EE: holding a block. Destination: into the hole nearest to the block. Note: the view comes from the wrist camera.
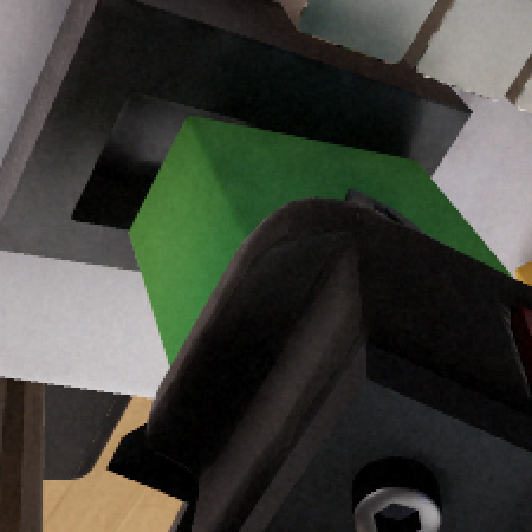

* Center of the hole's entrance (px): [240, 188]
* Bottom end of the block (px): [284, 193]
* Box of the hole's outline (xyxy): [69, 90, 390, 265]
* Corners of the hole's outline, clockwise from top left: [130, 90], [390, 160], [326, 265], [69, 219]
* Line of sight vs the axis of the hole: 41°
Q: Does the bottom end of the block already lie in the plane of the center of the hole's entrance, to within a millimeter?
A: No
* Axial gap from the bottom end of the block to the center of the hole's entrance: 7.5 mm
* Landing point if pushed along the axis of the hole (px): [275, 172]
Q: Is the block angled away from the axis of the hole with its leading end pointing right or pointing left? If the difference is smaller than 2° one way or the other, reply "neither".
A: Left
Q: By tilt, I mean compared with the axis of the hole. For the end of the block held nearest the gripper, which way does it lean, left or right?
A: right
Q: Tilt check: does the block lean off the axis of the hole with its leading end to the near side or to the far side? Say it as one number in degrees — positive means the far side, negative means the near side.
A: -5
